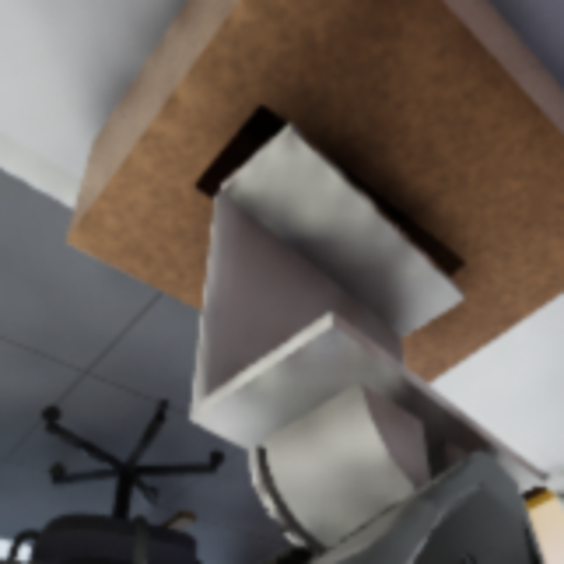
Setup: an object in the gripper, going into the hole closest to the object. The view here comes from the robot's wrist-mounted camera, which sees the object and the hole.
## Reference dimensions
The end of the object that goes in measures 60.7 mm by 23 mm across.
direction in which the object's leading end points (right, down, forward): [-0.09, -0.80, 0.59]
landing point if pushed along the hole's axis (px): (350, 234)
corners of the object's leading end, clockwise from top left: (212, 189), (291, 119), (465, 291), (394, 335)
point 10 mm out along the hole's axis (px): (343, 257)
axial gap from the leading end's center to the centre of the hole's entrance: 4 mm
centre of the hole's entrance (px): (341, 227)

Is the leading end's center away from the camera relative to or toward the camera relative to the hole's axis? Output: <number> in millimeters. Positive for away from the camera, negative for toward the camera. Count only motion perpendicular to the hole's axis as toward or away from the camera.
2
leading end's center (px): (351, 245)

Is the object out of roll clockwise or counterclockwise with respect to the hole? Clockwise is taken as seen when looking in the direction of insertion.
clockwise

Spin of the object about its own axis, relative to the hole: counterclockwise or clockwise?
clockwise
